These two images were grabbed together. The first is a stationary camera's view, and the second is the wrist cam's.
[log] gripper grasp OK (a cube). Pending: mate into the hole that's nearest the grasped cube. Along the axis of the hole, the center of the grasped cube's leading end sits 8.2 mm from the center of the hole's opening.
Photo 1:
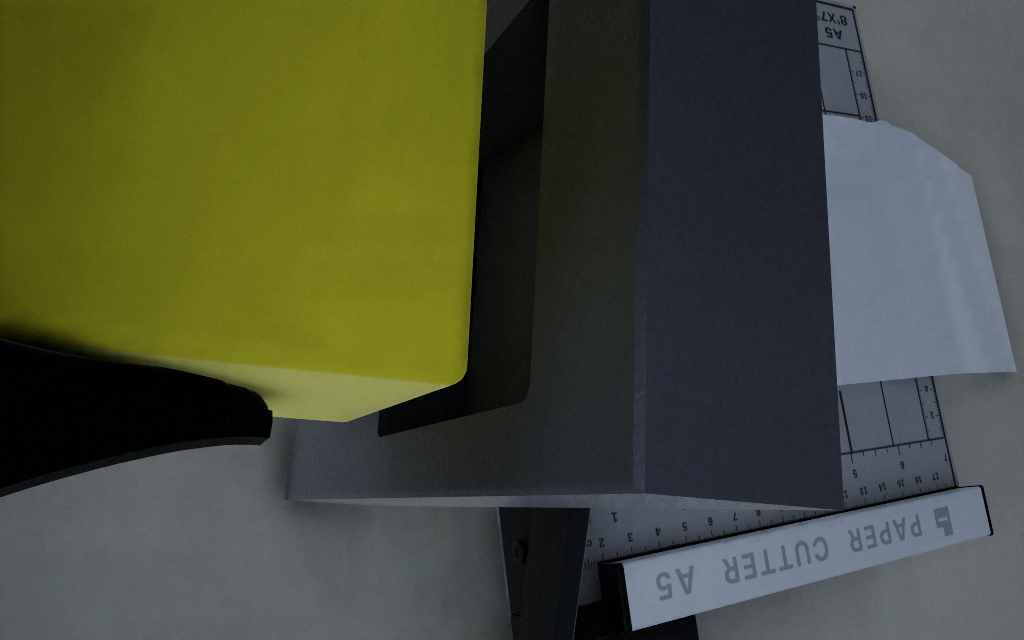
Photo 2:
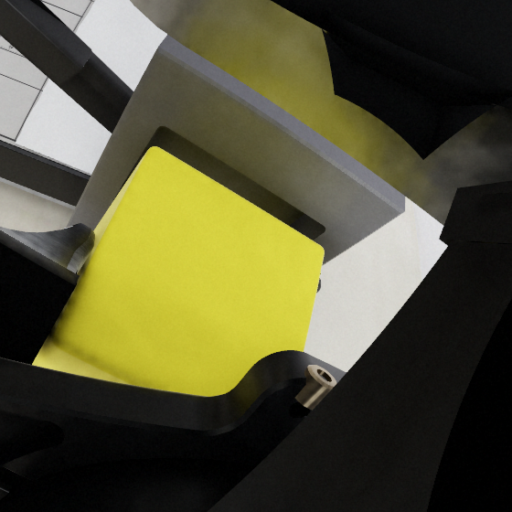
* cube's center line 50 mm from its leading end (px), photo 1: (55, 152)
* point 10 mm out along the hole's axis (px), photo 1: (394, 227)
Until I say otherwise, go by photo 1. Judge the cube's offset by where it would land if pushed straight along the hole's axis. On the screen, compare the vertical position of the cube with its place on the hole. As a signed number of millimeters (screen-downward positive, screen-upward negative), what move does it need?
+2 mm
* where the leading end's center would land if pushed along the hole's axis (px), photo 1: (459, 230)
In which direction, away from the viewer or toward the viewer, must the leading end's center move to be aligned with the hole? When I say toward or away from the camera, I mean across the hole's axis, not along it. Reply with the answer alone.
away
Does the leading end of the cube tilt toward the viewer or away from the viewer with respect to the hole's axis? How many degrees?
toward, 2.0°
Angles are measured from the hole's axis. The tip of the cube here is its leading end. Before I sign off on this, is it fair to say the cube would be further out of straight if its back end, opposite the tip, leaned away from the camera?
Yes
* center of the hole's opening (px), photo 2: (202, 224)
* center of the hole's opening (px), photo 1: (450, 240)
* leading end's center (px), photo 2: (198, 237)
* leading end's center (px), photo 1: (412, 220)
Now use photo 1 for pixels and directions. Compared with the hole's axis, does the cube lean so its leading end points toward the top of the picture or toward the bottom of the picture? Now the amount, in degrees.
up, 2.5°
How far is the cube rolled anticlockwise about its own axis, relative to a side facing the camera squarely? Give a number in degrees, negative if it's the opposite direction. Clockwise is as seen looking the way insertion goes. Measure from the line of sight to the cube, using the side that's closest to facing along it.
21.0
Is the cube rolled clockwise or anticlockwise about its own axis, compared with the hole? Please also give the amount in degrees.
clockwise, 1.2°
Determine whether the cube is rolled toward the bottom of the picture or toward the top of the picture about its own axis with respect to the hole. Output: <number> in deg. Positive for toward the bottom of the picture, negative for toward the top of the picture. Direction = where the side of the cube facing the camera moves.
1.2
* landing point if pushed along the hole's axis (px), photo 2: (206, 219)
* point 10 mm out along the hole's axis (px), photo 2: (193, 247)
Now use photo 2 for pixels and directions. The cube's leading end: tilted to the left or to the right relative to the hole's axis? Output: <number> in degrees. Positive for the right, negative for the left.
-0.8
